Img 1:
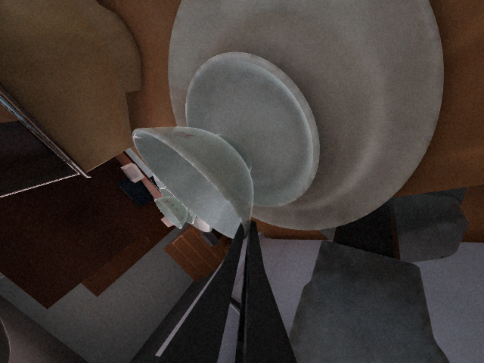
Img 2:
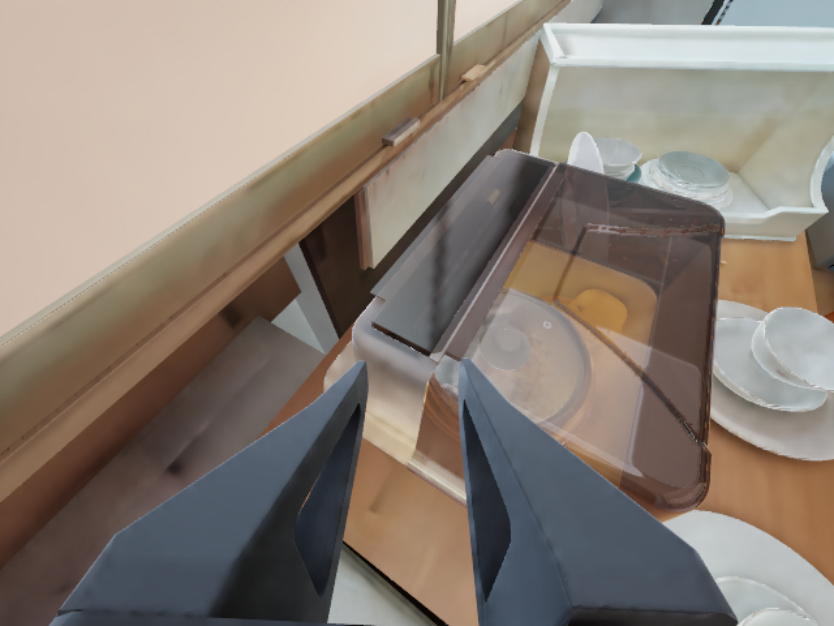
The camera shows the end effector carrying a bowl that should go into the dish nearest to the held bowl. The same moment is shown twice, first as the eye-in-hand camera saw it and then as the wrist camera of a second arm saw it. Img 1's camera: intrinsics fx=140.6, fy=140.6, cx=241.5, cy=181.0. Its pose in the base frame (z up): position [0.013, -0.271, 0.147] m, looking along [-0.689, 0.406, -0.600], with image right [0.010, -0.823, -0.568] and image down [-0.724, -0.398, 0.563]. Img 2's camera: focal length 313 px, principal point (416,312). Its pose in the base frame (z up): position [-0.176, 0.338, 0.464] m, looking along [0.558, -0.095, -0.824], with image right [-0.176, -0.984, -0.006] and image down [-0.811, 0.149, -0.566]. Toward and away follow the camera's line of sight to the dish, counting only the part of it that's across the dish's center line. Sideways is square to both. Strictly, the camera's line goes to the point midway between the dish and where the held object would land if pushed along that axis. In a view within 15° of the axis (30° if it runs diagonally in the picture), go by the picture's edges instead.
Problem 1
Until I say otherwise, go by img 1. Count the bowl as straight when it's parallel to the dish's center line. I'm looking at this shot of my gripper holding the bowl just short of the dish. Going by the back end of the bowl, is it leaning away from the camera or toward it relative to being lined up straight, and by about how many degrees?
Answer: Away from the camera, 6°
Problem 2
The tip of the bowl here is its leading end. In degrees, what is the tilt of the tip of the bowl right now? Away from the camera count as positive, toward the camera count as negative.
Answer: -6°
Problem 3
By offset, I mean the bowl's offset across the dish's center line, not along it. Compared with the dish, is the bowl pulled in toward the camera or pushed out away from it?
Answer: Pushed out
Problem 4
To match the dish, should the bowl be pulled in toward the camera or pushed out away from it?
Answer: Pulled in
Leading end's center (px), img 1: (231,156)
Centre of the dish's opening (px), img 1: (236,152)
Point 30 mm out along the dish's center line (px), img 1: (217,166)
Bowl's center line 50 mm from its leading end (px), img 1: (195,188)
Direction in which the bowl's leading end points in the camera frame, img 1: [0.58, -0.65, 0.50]
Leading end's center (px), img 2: (767,361)
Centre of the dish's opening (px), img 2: (764,359)
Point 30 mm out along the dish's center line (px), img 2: (784,349)
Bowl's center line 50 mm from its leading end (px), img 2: (806,348)
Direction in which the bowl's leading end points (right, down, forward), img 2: [0.00, 0.46, 0.89]
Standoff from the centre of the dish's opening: 4.7 mm
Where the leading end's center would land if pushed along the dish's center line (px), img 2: (764,362)
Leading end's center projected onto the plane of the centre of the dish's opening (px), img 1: (233,154)
